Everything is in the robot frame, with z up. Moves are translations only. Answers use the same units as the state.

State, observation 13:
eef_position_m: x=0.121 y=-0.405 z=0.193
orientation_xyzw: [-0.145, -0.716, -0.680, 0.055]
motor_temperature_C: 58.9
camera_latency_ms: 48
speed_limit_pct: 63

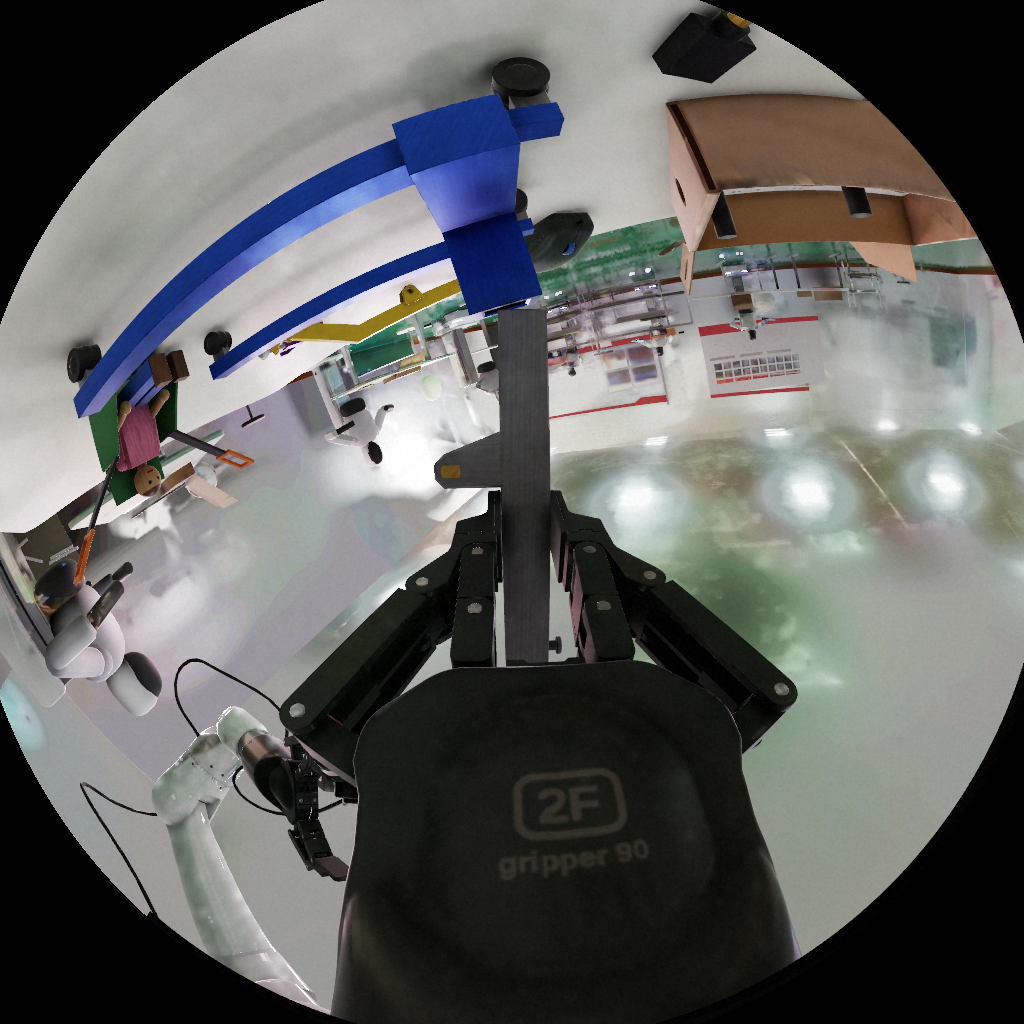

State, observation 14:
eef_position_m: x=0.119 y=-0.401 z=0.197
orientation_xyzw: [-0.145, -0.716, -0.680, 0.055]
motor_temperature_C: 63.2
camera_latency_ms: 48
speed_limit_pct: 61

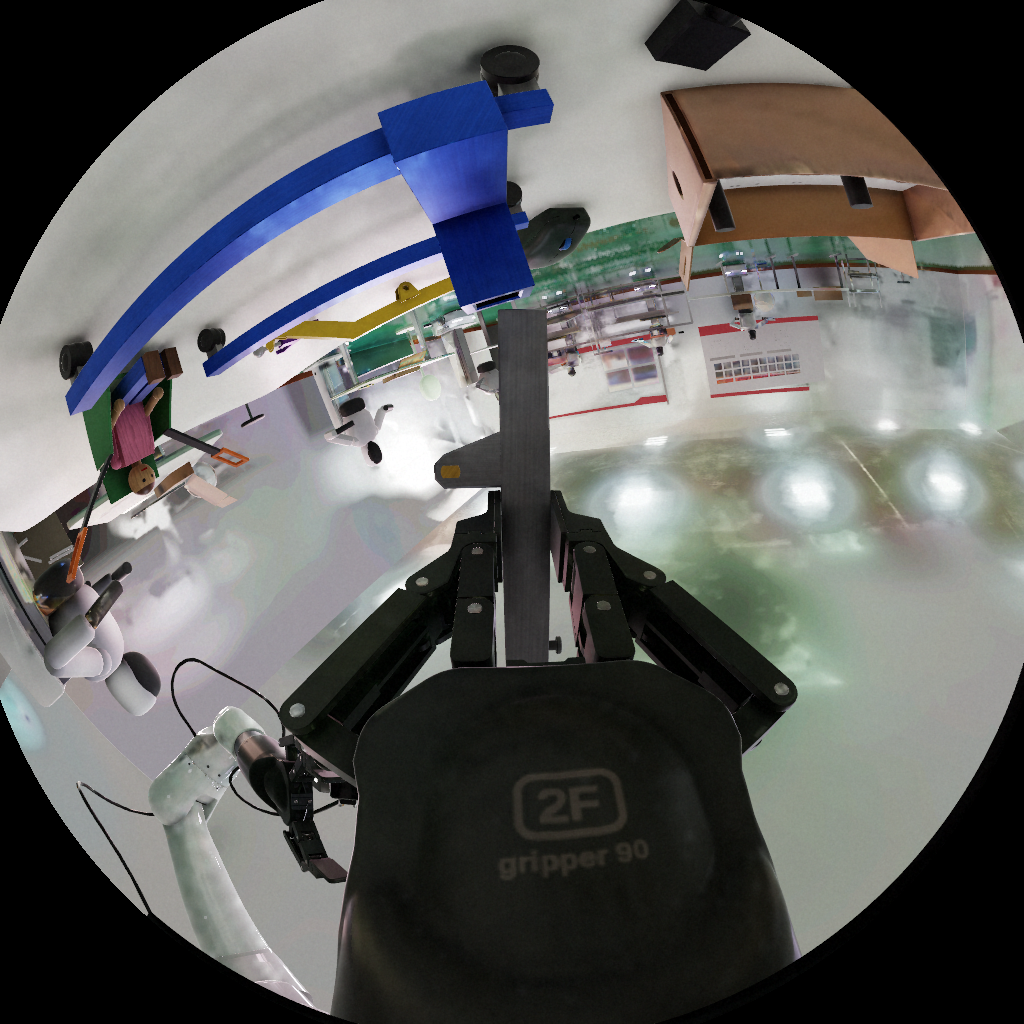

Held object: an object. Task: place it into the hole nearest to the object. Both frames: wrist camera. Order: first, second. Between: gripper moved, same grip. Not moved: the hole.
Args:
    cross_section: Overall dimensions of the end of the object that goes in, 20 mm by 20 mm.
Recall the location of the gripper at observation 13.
x=0.121 y=-0.405 z=0.193
